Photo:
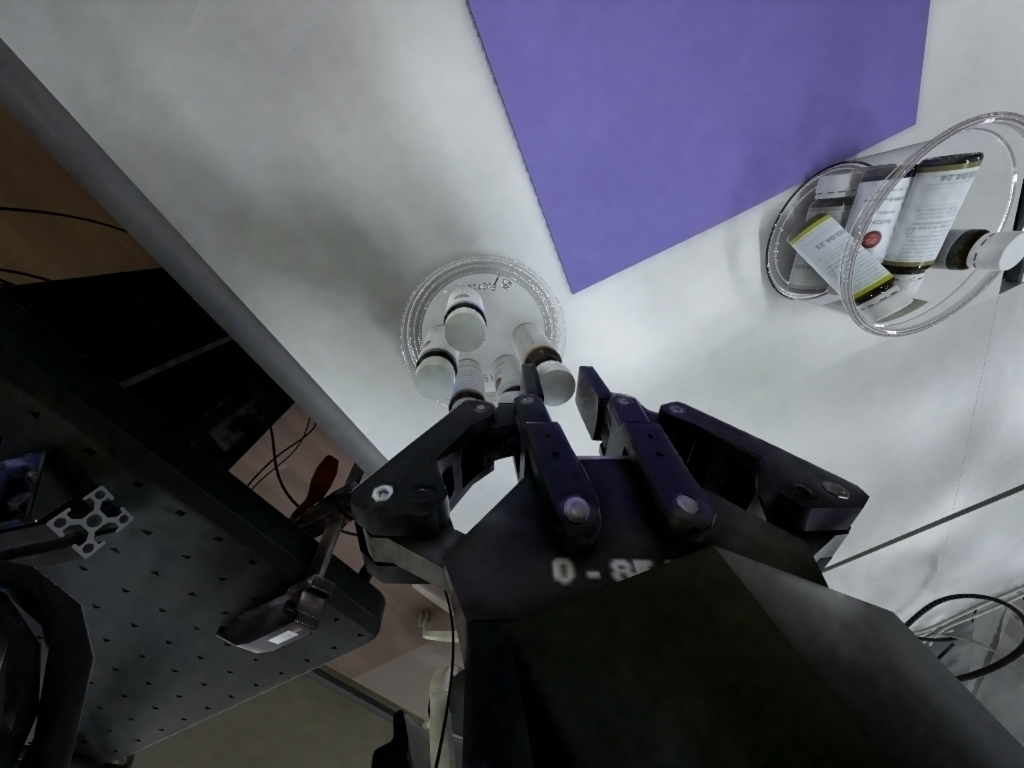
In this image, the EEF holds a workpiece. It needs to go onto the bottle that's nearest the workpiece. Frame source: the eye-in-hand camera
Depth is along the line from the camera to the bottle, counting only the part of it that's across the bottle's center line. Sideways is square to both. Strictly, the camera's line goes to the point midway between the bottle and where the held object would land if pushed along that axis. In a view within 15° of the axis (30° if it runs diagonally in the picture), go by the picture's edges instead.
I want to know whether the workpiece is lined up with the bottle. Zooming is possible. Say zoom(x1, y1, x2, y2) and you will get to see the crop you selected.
zoom(500, 310, 600, 410)
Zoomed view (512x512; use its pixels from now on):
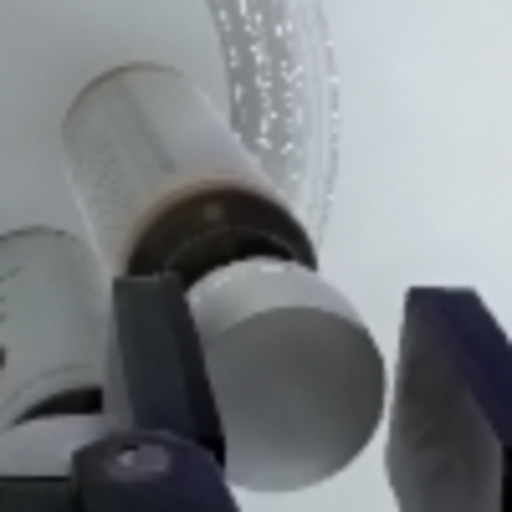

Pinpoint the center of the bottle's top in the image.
[238, 317]

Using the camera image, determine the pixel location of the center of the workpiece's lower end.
[255, 347]

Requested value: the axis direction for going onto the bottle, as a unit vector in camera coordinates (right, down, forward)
[-0.13, -0.43, 0.90]

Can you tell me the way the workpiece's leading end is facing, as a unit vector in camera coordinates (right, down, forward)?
[-0.12, -0.43, 0.90]

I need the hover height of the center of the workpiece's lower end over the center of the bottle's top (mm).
12 mm

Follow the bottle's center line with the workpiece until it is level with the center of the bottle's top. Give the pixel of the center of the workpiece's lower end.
[229, 303]

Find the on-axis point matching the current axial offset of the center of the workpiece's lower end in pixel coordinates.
[264, 362]

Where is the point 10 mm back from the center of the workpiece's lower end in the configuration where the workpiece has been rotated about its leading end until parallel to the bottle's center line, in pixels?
[277, 387]

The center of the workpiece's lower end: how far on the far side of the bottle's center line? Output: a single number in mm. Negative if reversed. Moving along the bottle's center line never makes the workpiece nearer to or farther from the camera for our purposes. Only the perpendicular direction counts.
-2

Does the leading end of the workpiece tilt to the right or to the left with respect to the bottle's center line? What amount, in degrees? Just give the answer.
0°
